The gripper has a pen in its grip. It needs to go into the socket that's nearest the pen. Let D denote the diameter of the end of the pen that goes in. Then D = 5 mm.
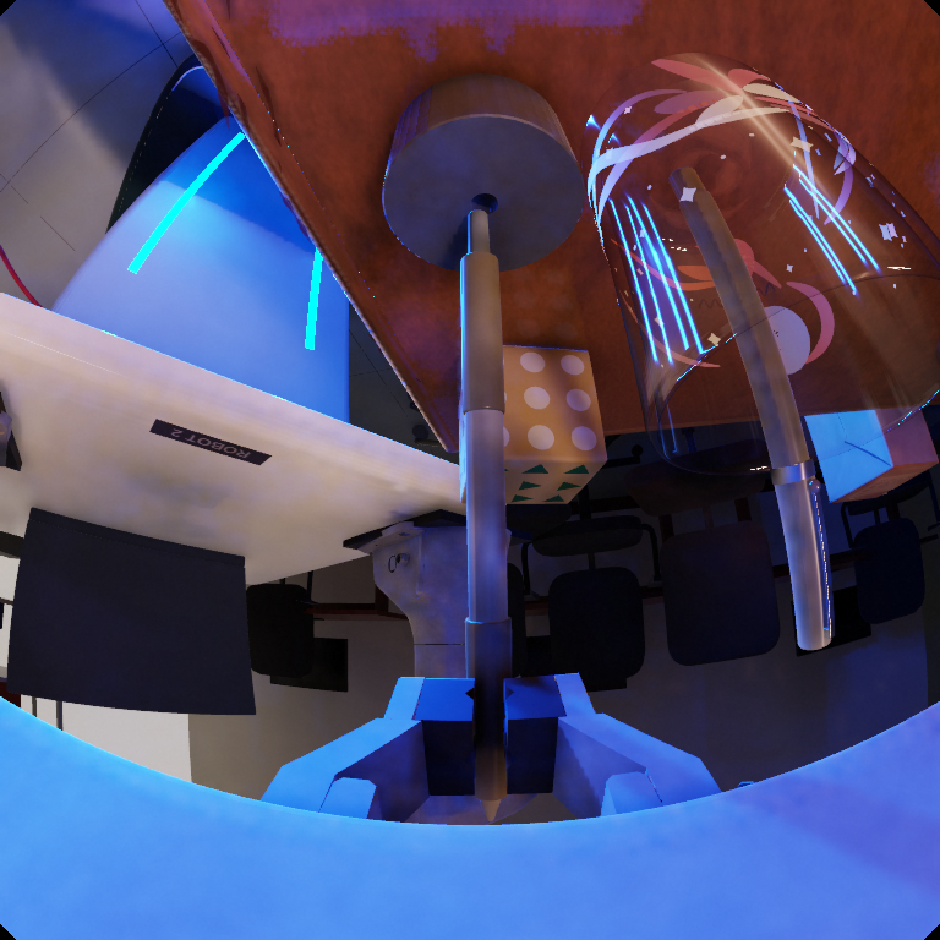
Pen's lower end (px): (477,214)
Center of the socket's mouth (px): (484,204)
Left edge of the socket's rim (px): (470,205)
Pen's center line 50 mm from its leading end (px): (483,407)
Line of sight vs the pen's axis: 51°
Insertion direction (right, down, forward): [-0.03, -0.93, 0.38]
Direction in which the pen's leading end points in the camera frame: [-0.02, -0.99, 0.12]
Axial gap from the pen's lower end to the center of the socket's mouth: 0.0009 m
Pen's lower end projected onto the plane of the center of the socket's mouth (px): (477,212)

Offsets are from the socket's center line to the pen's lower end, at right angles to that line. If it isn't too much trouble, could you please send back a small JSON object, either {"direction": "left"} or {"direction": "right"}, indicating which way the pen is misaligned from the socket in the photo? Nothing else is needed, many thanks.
{"direction": "left"}

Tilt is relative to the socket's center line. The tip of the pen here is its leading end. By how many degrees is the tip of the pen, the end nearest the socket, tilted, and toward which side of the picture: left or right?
2° to the right

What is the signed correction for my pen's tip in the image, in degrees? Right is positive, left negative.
-2°

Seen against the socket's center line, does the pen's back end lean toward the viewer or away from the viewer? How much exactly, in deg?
Away, 15°

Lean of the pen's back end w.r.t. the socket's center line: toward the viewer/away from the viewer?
Away

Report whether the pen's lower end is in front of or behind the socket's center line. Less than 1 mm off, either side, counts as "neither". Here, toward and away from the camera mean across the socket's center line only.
Behind
